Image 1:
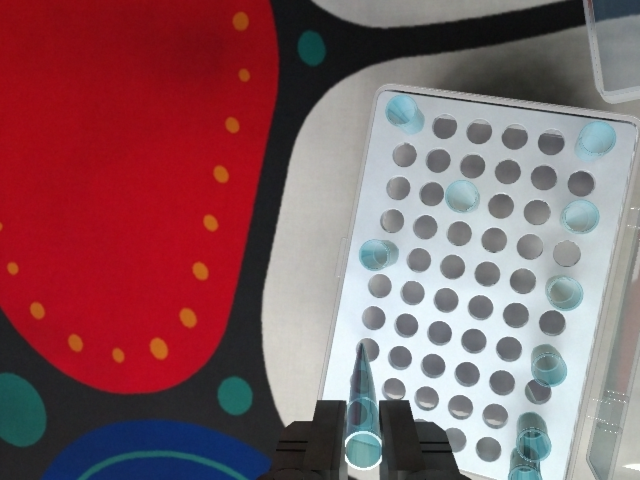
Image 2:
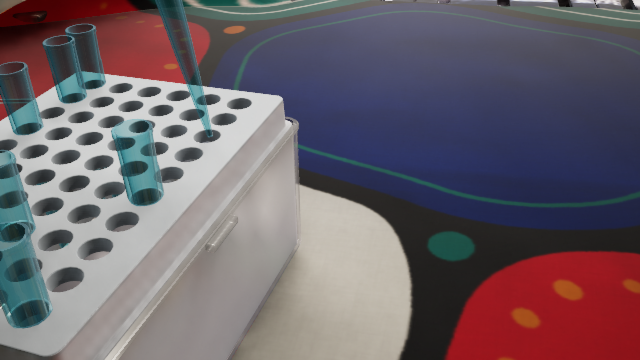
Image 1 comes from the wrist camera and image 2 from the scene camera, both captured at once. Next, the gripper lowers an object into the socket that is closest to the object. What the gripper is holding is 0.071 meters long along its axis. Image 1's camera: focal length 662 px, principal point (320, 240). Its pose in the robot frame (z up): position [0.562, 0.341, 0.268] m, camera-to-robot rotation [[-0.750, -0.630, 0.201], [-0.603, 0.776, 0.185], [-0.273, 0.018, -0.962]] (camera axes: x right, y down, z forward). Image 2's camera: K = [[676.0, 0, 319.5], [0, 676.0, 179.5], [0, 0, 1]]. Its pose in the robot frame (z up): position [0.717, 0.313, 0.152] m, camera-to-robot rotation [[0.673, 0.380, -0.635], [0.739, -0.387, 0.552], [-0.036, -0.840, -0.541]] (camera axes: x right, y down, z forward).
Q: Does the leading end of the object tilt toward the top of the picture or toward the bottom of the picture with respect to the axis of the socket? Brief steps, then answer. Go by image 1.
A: Leading end at (361, 344)
50 mm back along its center line: (362, 409)
If it were straight, that would be at (318, 379)
The difference has a component of 29.2 px toward the bottom of the picture
At about 4.05 px/mm, that's 29.2 / 4.05 = 7.2 mm
Its back end leans asin(7.2 / 50) = 8° that way, so its leading end points toward the top of the picture
Answer: Up
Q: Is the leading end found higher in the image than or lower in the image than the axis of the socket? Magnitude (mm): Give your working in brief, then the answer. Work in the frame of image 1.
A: Leading end at (361, 344), socket at (367, 349)
Gap along the axis ≈ 0.9 mm
Pushed straight in, it lands at (362, 344)
Its miss has a component of 5.4 px toward the top of the picture
Scale that way ≈ 3.11 px/mm
Offset = 5.4 / 3.11 = 1.7 mm
Answer: 1.7 mm higher
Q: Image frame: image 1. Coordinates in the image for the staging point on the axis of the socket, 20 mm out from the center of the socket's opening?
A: (353, 362)
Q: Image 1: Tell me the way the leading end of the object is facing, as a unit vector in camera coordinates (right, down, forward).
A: [0.06, -0.16, 0.99]
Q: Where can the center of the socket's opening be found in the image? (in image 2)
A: (206, 136)
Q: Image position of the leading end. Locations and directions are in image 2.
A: (210, 136)
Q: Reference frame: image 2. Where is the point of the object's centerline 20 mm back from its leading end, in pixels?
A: (188, 66)
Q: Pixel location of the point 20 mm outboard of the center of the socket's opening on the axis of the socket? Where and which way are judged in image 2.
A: (197, 69)
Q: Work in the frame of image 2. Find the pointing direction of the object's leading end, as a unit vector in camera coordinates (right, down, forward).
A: [0.22, 0.90, 0.37]
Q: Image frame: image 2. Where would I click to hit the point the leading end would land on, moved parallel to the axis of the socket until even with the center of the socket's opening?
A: (210, 139)
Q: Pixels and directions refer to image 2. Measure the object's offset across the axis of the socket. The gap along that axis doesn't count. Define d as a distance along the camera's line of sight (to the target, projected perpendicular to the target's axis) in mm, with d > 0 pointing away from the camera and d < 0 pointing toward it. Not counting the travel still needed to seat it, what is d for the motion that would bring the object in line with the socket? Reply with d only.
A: 2.2
